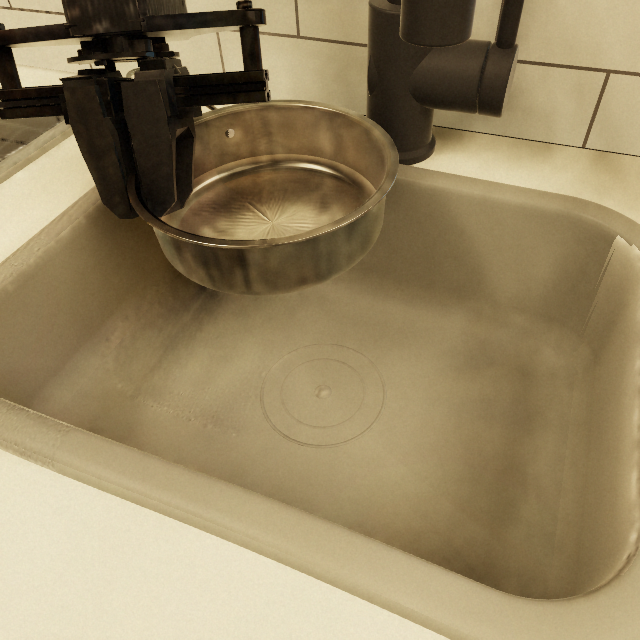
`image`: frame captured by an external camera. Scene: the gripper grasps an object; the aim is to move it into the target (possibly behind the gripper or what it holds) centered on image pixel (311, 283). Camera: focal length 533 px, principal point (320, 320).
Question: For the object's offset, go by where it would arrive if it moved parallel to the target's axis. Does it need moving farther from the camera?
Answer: No.
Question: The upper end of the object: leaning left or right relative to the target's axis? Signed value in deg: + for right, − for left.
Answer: -1
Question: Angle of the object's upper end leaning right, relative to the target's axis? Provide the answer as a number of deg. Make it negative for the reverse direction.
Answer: -1
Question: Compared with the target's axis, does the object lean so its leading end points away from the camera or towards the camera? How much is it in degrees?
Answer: 0 degrees
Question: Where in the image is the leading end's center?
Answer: (272, 224)
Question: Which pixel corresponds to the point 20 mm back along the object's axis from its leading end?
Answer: (266, 181)
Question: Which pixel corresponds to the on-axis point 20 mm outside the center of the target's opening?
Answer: (307, 239)
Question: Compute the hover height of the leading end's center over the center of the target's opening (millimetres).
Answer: 1
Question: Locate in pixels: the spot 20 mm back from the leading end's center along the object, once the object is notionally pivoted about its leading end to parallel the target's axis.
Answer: (267, 181)
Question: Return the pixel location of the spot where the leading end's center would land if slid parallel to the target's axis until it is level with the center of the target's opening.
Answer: (273, 227)
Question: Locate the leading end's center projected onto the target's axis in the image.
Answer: (310, 280)
